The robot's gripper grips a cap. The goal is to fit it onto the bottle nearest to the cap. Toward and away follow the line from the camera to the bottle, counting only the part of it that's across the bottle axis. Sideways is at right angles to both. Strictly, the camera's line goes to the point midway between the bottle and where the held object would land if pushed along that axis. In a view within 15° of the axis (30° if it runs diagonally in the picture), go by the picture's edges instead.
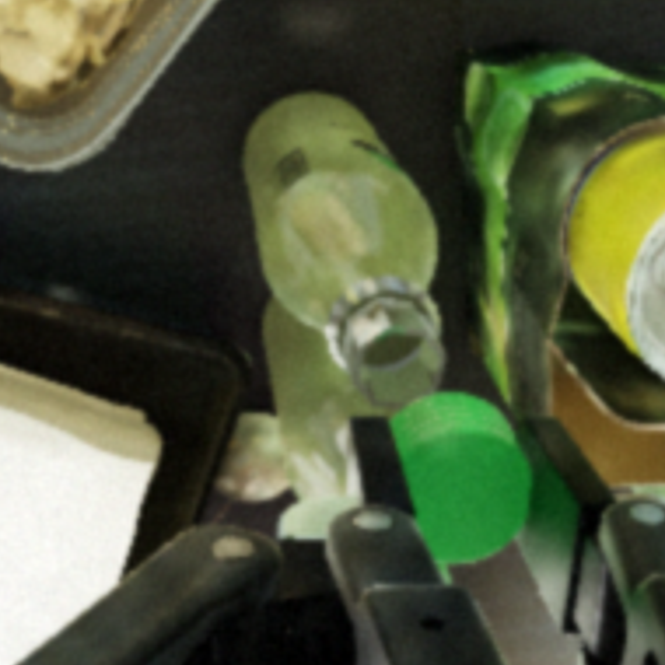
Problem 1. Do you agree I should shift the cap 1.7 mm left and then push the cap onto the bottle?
No. Swing the cap's tail end 9° away from the camera, pivoting on its leading end. Then make that move, and guide it straight on.
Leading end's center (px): (443, 454)
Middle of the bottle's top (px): (399, 369)
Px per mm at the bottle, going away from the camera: 4.1
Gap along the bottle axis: 34.1 mm
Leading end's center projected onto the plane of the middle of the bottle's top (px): (406, 365)
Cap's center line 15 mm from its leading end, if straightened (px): (463, 503)
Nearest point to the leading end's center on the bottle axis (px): (435, 458)
